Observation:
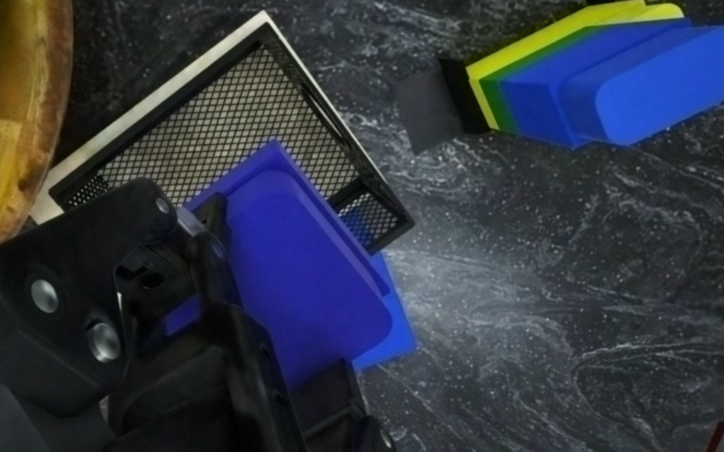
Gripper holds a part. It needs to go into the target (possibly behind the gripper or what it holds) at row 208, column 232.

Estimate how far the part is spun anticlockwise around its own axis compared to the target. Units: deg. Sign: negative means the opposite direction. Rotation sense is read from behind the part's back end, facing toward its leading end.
1

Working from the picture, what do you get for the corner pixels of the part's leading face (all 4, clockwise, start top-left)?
(141, 236), (275, 136), (377, 265), (244, 352)

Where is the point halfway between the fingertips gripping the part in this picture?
(258, 273)

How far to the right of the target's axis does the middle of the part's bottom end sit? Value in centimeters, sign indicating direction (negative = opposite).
0.7

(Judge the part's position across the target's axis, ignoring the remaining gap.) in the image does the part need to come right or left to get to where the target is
left

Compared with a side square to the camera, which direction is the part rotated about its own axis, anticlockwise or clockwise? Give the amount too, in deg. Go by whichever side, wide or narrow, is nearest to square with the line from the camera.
anticlockwise, 33 deg

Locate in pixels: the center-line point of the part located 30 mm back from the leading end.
(262, 295)

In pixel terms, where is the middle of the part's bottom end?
(259, 250)

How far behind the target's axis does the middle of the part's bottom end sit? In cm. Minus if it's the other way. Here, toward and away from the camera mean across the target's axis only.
1.5

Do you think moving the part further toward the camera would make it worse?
No

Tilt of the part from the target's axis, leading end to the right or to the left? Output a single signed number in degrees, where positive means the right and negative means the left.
4

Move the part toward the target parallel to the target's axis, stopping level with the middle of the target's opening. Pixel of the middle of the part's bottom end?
(256, 241)

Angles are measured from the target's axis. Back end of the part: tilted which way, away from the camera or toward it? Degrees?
Away from the camera, 5°

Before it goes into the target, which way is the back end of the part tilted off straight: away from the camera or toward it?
The back end is tilted 5° away from the camera.

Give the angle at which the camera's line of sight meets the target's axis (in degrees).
17 deg
